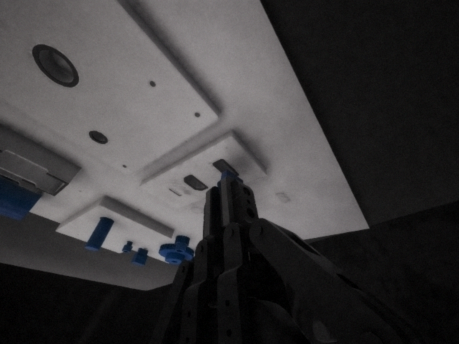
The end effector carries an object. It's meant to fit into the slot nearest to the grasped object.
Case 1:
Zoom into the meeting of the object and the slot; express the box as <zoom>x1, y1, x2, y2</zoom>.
<zoom>200, 140, 300, 240</zoom>
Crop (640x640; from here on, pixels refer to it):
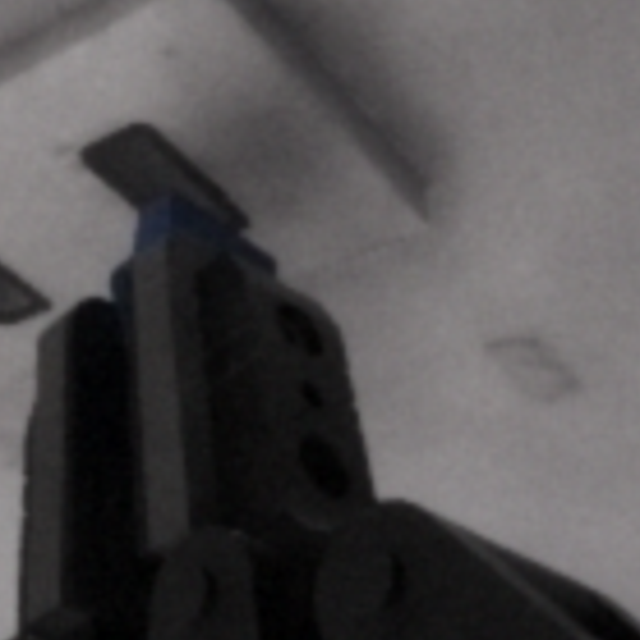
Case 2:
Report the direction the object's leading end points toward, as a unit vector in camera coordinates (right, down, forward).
[0.06, -0.66, 0.75]
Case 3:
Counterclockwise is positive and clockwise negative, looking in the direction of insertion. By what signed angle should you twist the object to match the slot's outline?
-11.6°
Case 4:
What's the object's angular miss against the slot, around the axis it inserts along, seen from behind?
11.6 degrees counterclockwise
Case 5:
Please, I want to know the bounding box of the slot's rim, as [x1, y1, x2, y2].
[96, 135, 234, 240]
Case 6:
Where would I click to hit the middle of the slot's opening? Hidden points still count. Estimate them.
(167,190)
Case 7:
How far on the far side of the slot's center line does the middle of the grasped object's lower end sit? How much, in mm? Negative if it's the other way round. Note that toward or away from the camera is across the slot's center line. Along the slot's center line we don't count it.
-0.6
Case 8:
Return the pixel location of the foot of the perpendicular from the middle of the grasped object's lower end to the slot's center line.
(161,235)
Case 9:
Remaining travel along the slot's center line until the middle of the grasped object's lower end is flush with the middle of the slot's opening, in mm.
7.8 mm
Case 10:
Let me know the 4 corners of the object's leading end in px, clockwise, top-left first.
(137,214), (172,186), (278,260), (242,286)
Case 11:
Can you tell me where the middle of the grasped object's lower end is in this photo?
(208,237)
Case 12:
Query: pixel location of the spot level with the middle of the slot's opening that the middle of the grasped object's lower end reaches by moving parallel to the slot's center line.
(213,192)
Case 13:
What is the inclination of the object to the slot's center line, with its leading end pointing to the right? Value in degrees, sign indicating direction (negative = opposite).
-1.0
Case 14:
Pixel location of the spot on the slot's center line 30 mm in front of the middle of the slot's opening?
(142,384)
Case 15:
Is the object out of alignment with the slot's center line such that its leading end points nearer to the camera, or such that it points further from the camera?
Further
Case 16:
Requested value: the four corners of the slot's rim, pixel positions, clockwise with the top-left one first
(96,157), (142,135), (234,221), (189,240)
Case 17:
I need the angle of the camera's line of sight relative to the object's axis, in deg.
43.1
